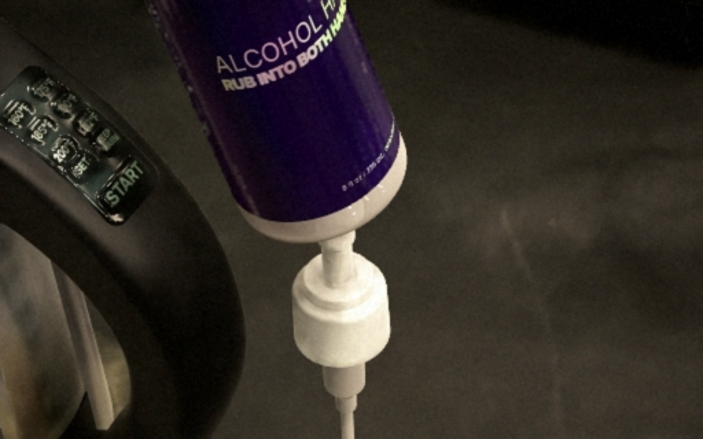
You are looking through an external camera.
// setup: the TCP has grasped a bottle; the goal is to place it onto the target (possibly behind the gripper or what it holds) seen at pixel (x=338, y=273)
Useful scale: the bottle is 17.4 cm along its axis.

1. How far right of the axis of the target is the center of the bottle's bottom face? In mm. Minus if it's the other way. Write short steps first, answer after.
Leading end at (326, 186), target at (338, 273)
Gap along the axis ≈ 34.1 mm
Pushed straight on, it lands at (332, 274)
Its miss has a component of 5.7 px left
Scale that way ≈ 3.59 px/mm
Offset = 5.7 / 3.59 = 1.6 mm
Answer: -1.6
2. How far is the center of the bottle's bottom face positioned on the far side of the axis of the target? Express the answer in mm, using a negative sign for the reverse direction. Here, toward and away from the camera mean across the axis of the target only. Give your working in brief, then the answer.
Leading end at (326, 186), target at (338, 273)
Gap along the axis ≈ 34.1 mm
Pushed straight on, it lands at (332, 274)
Its miss has a component of 0.1 px towards the camera
Scale that way ≈ 2.61 px/mm
Offset = 0.1 / 2.61 = 0.0 mm
Answer: 0.0
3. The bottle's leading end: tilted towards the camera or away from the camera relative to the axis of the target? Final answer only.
towards
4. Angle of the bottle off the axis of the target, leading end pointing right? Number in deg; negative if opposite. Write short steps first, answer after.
Leading end at (326, 186)
50 mm back along its center line: (268, 50)
If it were straight, that would be at (317, 47)
The difference has a component of 49.1 px left
At about 3.92 px/mm, that's 49.1 / 3.92 = 12.5 mm
Its back end leans asin(12.5 / 50) = 14° that way, so its leading end points right
Answer: 14
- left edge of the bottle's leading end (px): (248, 207)
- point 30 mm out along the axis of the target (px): (333, 197)
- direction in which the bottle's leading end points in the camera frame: [0.29, 0.69, 0.66]
